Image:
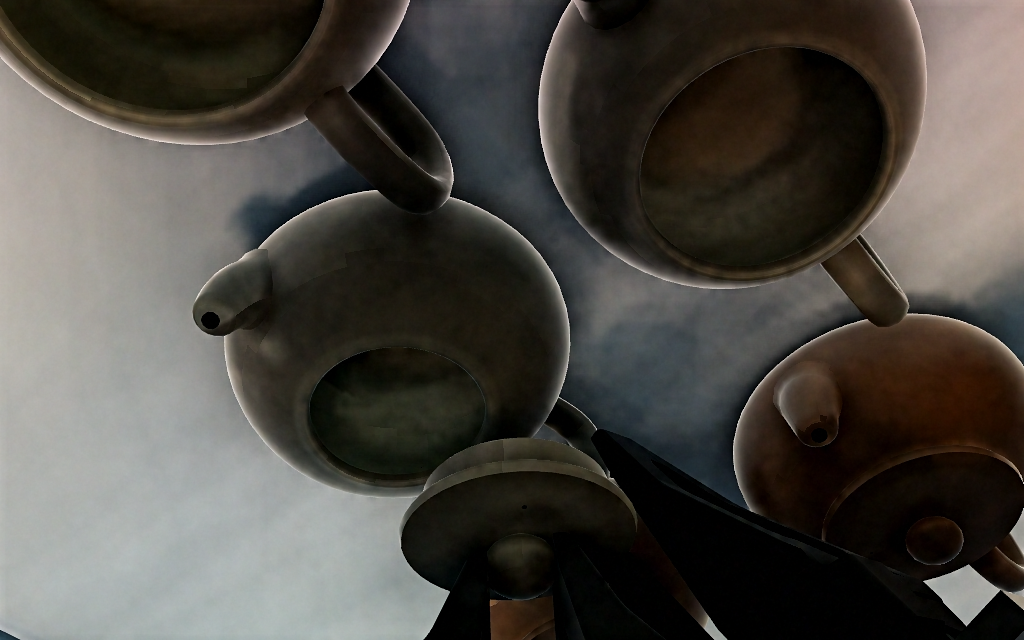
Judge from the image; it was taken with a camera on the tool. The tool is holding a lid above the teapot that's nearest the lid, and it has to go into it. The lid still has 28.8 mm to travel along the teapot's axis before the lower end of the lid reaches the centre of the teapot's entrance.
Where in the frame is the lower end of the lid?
(515, 494)
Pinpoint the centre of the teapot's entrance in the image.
(398, 419)
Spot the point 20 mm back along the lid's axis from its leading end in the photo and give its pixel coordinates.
(522, 587)
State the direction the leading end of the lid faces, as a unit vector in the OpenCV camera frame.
[-0.05, -0.70, 0.71]
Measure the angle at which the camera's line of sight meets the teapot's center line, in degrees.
43.0°
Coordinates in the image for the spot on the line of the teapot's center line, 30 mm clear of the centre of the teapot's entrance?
(394, 524)
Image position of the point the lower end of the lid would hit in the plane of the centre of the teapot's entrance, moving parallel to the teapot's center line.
(506, 395)
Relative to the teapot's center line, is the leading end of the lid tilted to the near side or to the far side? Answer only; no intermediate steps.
near side
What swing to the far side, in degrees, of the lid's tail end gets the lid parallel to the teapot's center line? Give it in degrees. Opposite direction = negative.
-7.6
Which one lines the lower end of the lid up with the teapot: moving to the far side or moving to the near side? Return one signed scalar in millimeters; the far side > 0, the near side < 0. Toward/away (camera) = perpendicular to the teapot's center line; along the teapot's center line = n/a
6.0
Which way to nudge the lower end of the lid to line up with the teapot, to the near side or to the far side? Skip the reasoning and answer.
far side
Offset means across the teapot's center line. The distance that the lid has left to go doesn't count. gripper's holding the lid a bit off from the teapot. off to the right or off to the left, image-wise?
to the right
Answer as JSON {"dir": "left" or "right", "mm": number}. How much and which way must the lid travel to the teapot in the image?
{"dir": "left", "mm": 23.8}
